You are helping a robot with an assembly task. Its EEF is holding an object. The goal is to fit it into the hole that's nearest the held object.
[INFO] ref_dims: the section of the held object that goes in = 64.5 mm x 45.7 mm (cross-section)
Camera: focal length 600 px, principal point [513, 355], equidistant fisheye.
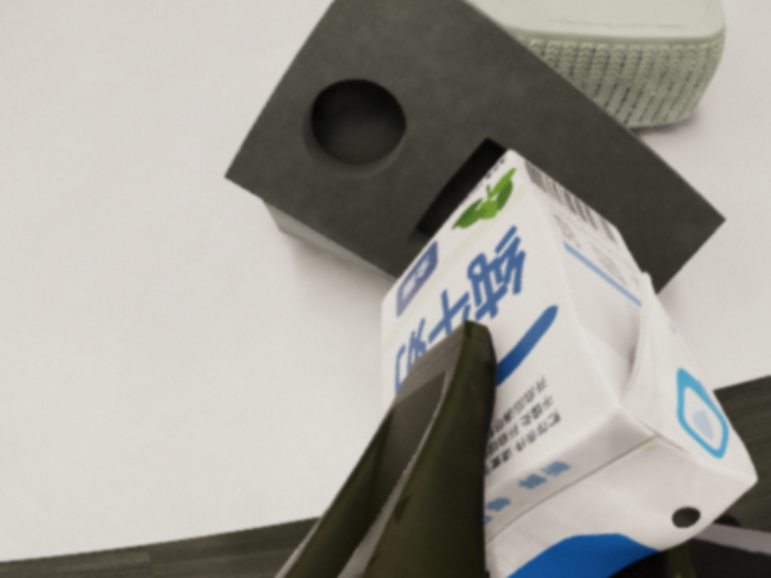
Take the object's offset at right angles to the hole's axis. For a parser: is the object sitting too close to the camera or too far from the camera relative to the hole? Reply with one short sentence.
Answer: It is too close to the camera.
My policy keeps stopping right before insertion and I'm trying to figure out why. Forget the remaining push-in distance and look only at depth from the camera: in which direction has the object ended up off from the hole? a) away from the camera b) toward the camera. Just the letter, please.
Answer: b
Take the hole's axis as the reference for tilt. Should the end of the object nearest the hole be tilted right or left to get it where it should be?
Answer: left
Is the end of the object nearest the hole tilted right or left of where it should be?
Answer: right
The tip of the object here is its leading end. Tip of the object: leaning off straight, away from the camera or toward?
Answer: Toward
